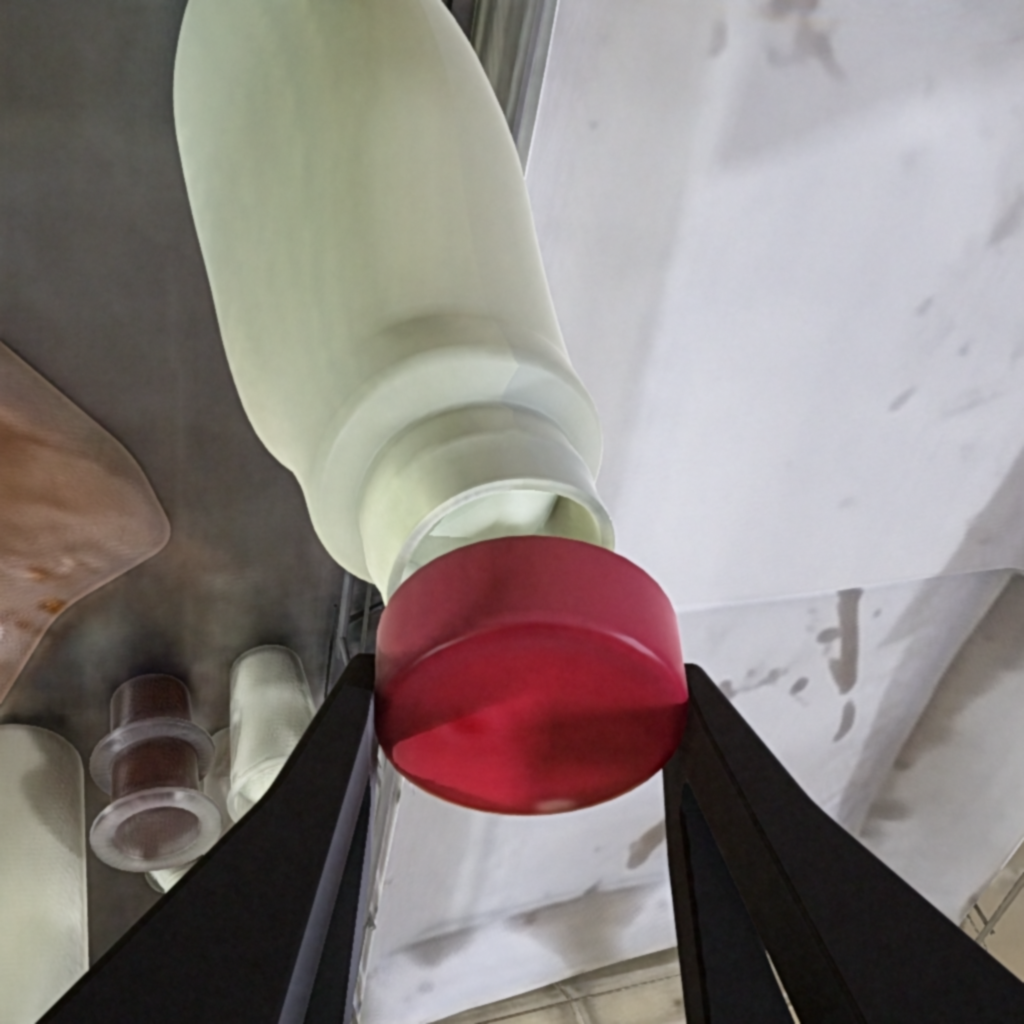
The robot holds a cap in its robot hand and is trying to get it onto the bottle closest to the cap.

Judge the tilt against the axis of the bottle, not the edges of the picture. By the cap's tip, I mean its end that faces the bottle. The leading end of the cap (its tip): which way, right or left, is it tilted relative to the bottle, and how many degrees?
Right, 16.1°
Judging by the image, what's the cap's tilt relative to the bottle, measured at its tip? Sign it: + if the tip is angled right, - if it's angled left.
16.1°
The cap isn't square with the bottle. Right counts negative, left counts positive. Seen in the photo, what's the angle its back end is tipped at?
16.1°
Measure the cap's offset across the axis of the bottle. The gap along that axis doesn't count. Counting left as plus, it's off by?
0.7 mm
